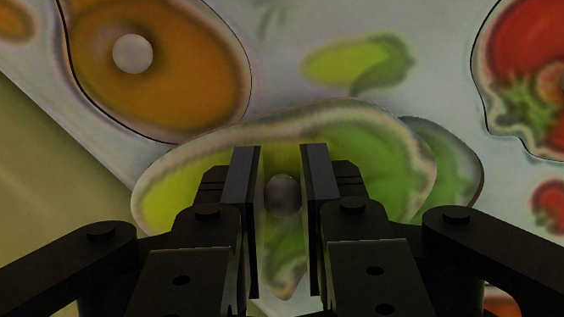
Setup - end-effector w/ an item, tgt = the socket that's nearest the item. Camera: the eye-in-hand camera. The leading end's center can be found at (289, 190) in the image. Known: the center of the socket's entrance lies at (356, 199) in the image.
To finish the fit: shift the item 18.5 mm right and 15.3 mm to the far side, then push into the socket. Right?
Yes. It's already straight, so go ahead.
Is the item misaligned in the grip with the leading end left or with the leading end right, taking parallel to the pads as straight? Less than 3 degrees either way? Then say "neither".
neither
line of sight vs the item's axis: 18 degrees
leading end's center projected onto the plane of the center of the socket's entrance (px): (287, 169)
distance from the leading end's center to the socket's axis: 24.0 mm
